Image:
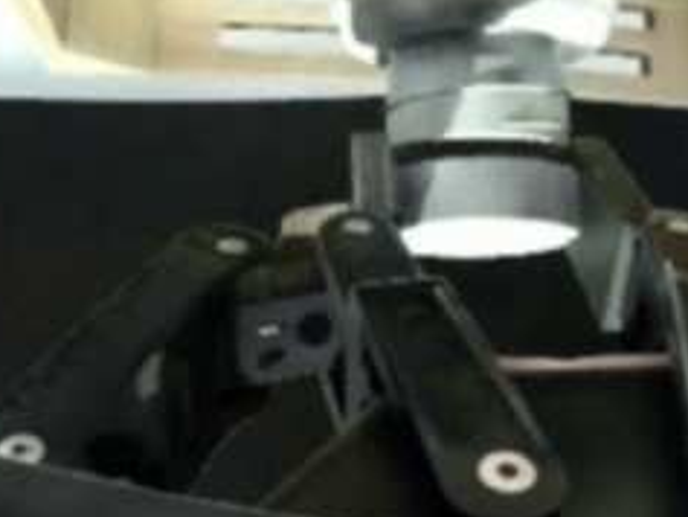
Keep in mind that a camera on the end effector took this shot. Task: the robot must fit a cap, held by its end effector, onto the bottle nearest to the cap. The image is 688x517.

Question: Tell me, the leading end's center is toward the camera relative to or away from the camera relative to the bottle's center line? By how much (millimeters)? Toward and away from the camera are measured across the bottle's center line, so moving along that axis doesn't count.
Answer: Unclear from this view: probably between 0.0 mm and 17.0 mm away. I'd look again from closer, or from another side.
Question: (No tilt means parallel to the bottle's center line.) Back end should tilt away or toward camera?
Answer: away
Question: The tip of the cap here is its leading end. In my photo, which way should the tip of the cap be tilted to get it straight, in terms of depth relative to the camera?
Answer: Toward the camera
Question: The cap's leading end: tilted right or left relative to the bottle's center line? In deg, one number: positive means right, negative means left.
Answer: -1
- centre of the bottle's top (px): (478, 150)
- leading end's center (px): (478, 183)
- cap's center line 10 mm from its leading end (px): (479, 233)
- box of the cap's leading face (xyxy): [376, 155, 580, 205]
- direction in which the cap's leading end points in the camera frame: [0.01, -0.98, 0.22]
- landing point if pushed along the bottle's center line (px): (477, 153)
